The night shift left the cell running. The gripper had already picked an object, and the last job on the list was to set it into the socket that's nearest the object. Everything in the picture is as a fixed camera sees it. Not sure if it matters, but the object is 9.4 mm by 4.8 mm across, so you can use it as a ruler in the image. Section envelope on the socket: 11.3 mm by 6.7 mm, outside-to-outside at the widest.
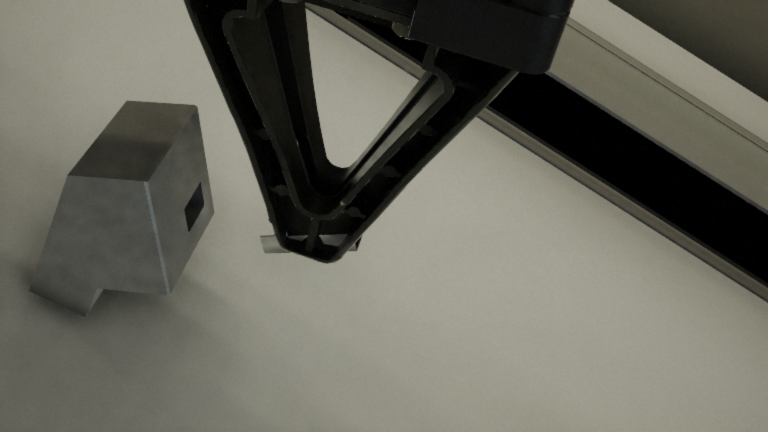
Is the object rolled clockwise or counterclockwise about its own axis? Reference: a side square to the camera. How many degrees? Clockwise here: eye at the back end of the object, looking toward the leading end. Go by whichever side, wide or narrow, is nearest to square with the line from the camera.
34° counterclockwise
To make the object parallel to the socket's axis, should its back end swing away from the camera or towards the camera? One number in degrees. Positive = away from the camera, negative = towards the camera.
6
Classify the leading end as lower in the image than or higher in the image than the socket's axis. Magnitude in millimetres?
5 mm lower
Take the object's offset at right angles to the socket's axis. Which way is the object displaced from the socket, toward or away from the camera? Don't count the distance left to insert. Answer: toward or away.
toward
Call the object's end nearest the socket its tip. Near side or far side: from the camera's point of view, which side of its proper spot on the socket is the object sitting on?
Near side
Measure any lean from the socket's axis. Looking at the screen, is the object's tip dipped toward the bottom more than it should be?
Yes
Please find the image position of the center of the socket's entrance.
(194, 207)
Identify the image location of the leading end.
(268, 233)
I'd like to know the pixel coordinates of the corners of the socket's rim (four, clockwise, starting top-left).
(200, 181), (204, 205), (188, 233), (184, 209)
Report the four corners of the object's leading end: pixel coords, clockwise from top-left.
(271, 212), (276, 230), (264, 254), (259, 236)
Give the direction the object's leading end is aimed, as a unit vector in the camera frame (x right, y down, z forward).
[-0.97, 0.03, 0.25]
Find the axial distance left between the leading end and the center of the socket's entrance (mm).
20
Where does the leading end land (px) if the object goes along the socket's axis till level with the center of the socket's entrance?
(184, 226)
